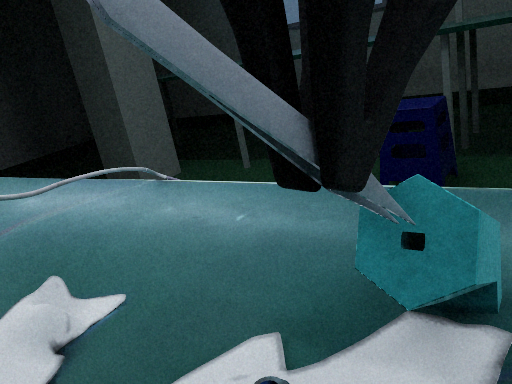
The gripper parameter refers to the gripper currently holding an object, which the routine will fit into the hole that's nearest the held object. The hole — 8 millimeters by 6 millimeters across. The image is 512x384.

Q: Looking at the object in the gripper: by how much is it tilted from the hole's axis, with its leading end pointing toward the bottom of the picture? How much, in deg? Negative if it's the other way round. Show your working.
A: Leading end at (406, 223)
50 mm back along its center line: (335, 169)
If it were straight, that would be at (339, 205)
The difference has a component of 35.0 px toward the top of the picture
At about 4.39 px/mm, that's 35.0 / 4.39 = 8.0 mm
Its rear end leans asin(8.0 / 50) = 9° that way, so its leading end points toward the bottom of the picture
Answer: +9

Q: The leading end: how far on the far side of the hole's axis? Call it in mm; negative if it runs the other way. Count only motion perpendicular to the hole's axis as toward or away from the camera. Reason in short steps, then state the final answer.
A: Leading end at (406, 223), hole at (412, 241)
Gap along the axis ≈ 12.5 mm
Pushed straight in, it lands at (417, 226)
Its miss has a component of 1.2 px to the near side
Scale that way ≈ 3.03 px/mm
Offset = 1.2 / 3.03 = 0.4 mm
Answer: -0.4

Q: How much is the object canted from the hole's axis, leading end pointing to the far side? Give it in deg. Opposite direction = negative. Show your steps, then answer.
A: Leading end at (406, 223)
50 mm back along its center line: (335, 169)
If it were straight, that would be at (339, 205)
The difference has a component of 13.0 px to the far side
At about 4.0 px/mm, that's 13.0 / 4.0 = 3.2 mm
Its rear end leans asin(3.2 / 50) = 4° that way, so its leading end points to the near side
Answer: -4
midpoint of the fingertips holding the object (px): (320, 189)
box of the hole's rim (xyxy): [400, 231, 425, 251]
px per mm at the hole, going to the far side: 3.0
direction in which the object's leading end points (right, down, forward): [0.58, 0.30, 0.75]
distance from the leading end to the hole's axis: 5.1 mm
